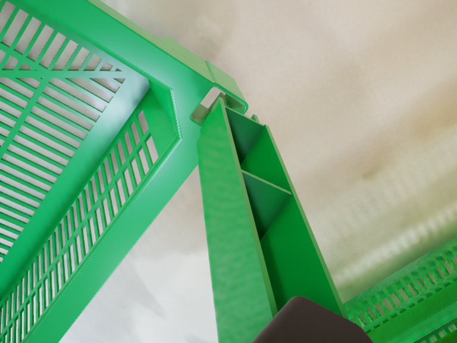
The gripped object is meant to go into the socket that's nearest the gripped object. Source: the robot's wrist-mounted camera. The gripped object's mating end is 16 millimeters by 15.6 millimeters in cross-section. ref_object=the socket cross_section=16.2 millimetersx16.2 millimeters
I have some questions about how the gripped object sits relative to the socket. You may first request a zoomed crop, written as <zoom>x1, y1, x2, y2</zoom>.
<zoom>170, 40, 370, 240</zoom>
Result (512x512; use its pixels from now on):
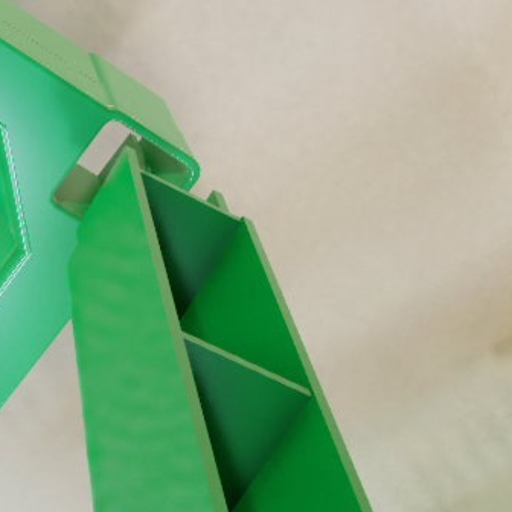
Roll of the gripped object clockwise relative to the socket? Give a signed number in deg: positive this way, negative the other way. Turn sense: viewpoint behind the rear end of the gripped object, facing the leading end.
-7
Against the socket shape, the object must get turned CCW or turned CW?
CW
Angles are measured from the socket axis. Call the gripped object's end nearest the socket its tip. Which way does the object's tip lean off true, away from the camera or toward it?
Away
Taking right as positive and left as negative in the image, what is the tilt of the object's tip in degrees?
3°
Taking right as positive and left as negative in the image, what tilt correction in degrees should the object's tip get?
-3°
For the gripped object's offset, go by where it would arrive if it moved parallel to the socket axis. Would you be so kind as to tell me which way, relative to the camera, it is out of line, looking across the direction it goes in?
Toward the camera
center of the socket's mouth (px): (121, 186)
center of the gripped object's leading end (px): (146, 215)
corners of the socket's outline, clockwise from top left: (110, 116), (195, 171), (132, 251), (48, 200)
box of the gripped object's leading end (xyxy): [71, 144, 222, 282]
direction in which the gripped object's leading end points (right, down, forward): [-0.10, -0.47, 0.87]
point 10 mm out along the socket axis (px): (132, 214)
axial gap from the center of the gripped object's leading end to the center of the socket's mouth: 16.8 mm
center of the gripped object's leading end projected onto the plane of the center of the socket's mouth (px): (127, 166)
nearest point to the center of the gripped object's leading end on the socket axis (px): (140, 235)
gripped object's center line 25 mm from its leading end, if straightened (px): (180, 301)
